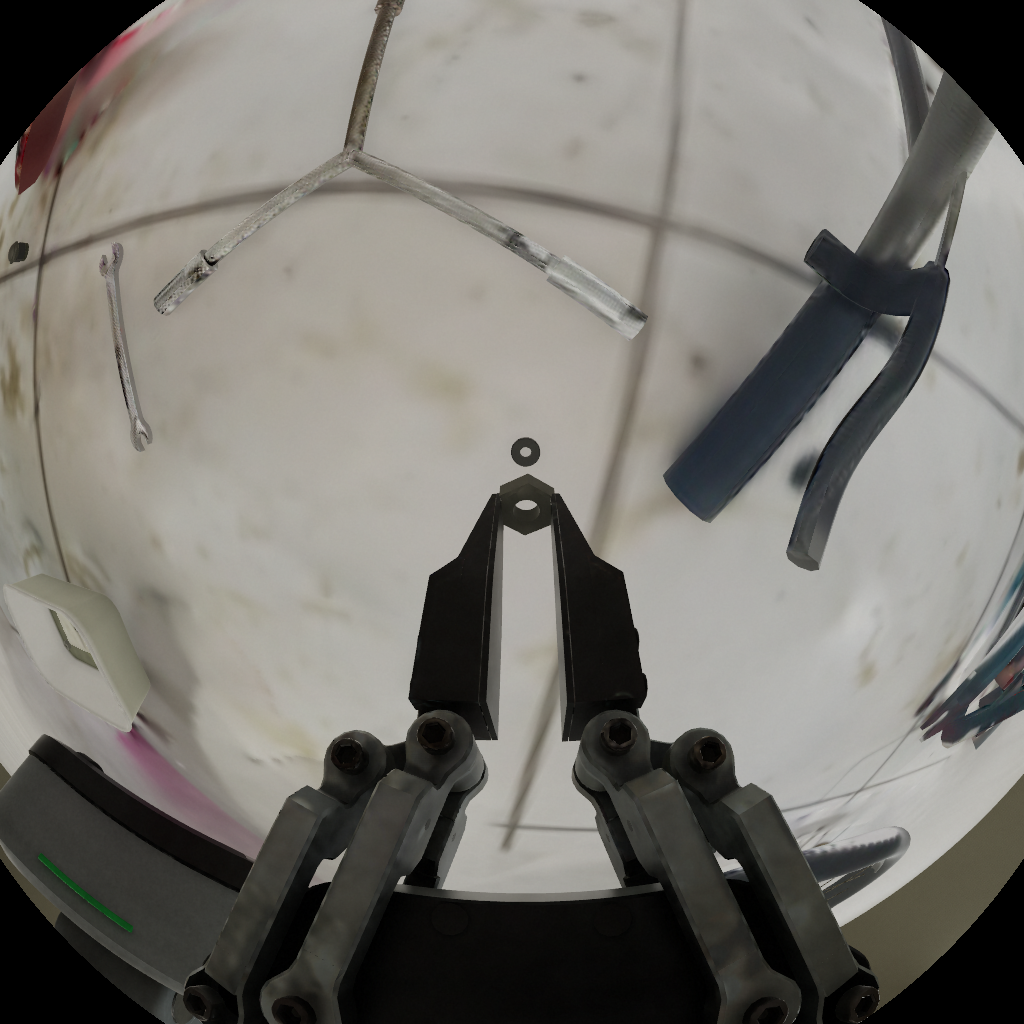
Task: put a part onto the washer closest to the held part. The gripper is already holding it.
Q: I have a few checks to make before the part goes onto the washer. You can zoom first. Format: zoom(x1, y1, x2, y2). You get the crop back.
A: zoom(450, 380, 610, 540)
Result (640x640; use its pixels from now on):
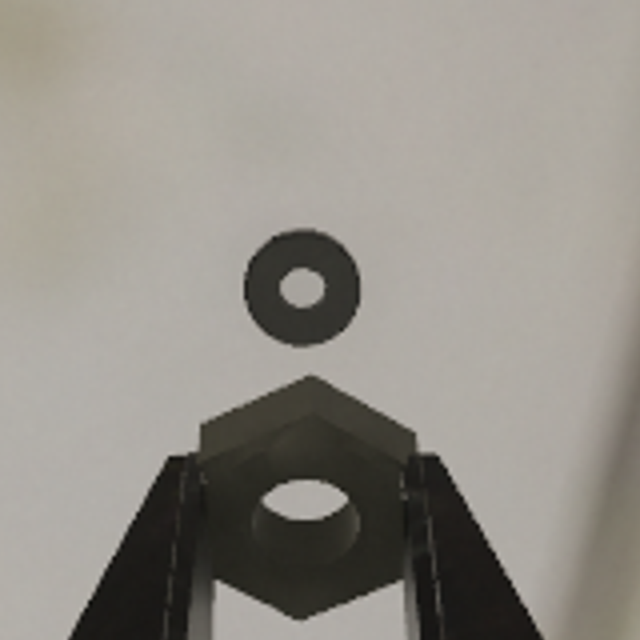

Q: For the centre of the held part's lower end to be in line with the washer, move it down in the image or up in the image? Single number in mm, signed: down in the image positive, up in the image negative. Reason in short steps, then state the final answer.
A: Leading end at (305, 473), washer at (302, 291)
Gap along the axis ≈ 76.2 mm
Pushed straight on, it lands at (299, 250)
Its miss has a component of 40.3 px up in the image
Scale that way ≈ 8.92 px/mm
Offset = 40.3 / 8.92 = 4.5 mm
Answer: 4.5

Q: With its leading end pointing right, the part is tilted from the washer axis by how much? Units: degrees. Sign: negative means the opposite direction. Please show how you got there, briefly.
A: Leading end at (305, 473)
10 mm back along its center line: (306, 562)
If it were straight, that would be at (306, 526)
The difference has a component of 0.6 px right
At about 16.38 px/mm, that's 0.6 / 16.38 = 0.0 mm
Its tail end leans asin(0.0 / 10) = 0° that way
Answer: 0

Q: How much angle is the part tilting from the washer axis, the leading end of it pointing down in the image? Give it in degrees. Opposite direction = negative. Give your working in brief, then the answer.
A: Leading end at (305, 473)
10 mm back along its center line: (306, 562)
If it were straight, that would be at (306, 526)
The difference has a component of 37.8 px down in the image
At about 15.3 px/mm, that's 37.8 / 15.3 = 2.5 mm
Its tail end leans asin(2.5 / 10) = 14° that way, so its leading end points up in the image
Answer: -14

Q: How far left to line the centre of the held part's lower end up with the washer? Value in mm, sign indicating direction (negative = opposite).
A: -0.3
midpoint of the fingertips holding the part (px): (305, 467)
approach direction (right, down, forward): [0.02, -0.35, 0.94]
